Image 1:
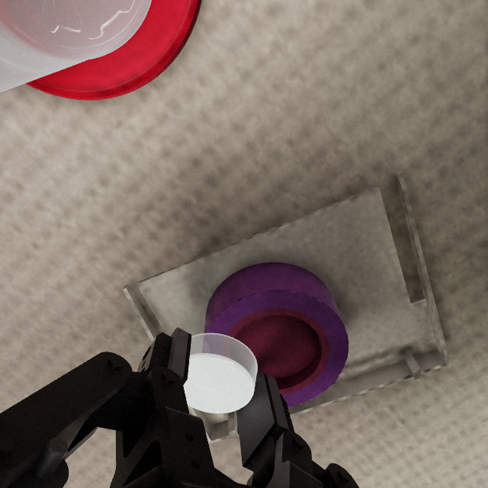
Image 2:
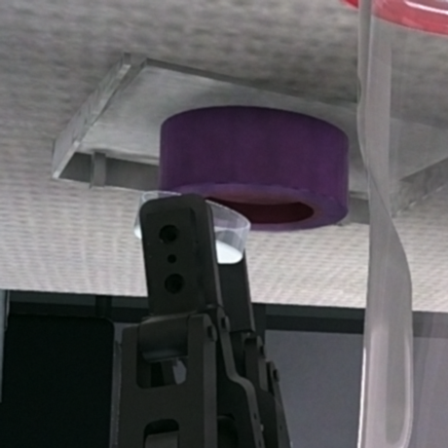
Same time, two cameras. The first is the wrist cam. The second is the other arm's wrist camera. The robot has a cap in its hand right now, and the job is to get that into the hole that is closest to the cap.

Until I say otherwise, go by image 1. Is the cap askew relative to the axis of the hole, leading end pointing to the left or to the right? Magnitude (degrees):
Right, 9°
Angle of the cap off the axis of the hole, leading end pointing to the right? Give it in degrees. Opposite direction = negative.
9
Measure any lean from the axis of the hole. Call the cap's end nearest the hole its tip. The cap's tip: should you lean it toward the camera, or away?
away
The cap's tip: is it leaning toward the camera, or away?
toward
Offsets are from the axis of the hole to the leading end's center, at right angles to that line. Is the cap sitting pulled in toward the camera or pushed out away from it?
Pulled in toward the camera, 1.4 mm.
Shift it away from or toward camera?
Away
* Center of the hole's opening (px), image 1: [275, 353]
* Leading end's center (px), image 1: [216, 363]
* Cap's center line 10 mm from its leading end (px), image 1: [212, 381]
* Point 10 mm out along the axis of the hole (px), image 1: [277, 368]
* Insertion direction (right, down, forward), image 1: [-0.03, -0.41, 0.91]
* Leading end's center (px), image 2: [196, 211]
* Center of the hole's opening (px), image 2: [254, 209]
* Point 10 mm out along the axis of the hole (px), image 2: [254, 236]
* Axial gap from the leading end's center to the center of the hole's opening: 6.6 mm
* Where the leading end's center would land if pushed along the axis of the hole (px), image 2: [197, 192]
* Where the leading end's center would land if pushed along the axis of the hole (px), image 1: [216, 354]
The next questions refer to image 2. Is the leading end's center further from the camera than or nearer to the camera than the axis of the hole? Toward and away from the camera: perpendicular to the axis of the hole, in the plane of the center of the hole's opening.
Nearer
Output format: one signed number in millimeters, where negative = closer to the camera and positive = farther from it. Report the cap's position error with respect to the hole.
-18.6
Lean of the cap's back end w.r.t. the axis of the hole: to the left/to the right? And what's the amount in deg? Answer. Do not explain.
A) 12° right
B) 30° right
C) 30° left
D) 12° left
D
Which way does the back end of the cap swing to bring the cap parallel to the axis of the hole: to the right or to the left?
Right
